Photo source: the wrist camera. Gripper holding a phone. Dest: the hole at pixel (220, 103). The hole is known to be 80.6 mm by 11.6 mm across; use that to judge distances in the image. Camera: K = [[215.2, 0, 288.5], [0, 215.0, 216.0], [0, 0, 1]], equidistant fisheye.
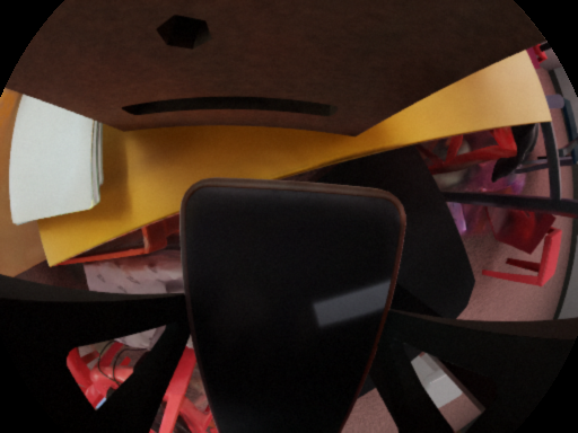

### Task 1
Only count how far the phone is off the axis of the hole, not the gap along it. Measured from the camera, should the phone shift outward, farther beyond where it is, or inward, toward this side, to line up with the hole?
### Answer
Outward
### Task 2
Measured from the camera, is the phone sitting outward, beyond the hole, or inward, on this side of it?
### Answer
Inward
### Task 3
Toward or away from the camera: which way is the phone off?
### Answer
Toward the camera
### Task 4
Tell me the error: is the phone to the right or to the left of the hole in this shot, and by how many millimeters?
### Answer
To the right, 27.3 millimeters
